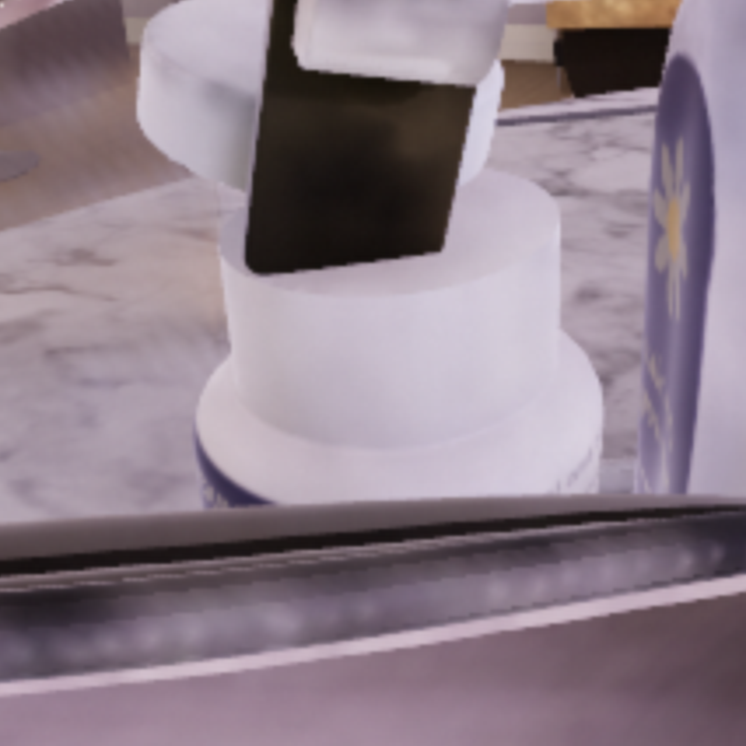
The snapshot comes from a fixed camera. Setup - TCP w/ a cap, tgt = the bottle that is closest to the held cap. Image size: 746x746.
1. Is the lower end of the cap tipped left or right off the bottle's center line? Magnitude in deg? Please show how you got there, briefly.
Lower end at (313, 122)
10 mm back along its center line: (322, 51)
If it were straight, that would be at (305, 48)
The difference has a component of 17.0 px right
At about 7.71 px/mm, that's 17.0 / 7.71 = 2.2 mm
Its top leans asin(2.2 / 10) = 13° that way, so its lower end points left
Final answer: Left, 13°
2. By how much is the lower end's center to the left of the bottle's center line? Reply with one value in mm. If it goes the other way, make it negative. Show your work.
Lower end at (313, 122), bottle at (388, 219)
Gap along the axis ≈ 8.4 mm
Pushed straight on, it lands at (320, 182)
Its miss has a component of 64.5 px left
Scale that way ≈ 7.88 px/mm
Offset = 64.5 / 7.88 = 8.2 mm
Final answer: 8.2
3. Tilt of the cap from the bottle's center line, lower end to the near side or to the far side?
Far side
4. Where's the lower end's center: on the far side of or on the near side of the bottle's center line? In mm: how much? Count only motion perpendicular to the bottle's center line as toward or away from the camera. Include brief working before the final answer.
Lower end at (313, 122), bottle at (388, 219)
Gap along the axis ≈ 8.4 mm
Pushed straight on, it lands at (320, 182)
Its miss has a component of 44.2 px to the far side
Scale that way ≈ 2.75 px/mm
Offset = 44.2 / 2.75 = 16.1 mm
Final answer: Far side, 16.1 mm
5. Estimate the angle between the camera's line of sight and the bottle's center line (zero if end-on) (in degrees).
68°
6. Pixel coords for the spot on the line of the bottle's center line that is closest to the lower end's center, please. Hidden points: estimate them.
(383, 152)
